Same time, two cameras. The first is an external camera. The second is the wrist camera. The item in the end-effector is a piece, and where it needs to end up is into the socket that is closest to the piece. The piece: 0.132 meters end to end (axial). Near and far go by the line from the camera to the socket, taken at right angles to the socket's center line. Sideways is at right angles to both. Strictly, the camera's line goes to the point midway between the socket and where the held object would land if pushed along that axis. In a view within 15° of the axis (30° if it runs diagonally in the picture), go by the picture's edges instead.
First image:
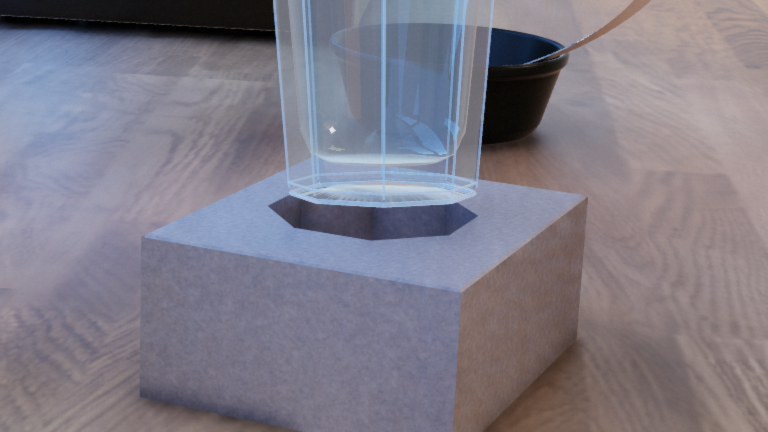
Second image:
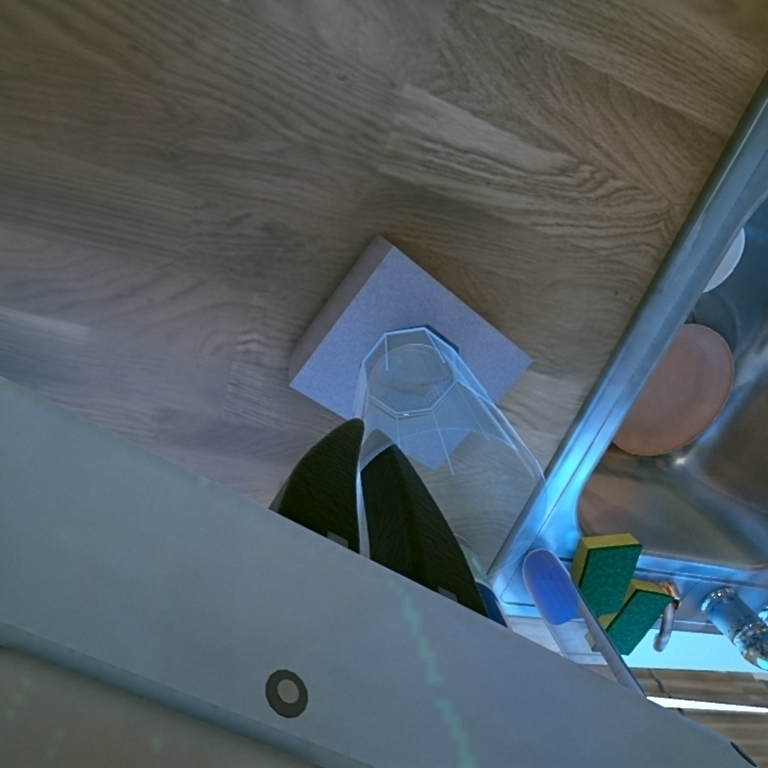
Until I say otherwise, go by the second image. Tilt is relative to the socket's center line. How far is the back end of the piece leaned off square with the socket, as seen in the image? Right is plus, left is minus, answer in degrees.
-7°
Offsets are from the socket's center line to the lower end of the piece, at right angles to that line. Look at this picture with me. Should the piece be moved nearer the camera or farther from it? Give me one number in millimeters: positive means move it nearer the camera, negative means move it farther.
-4.6 mm
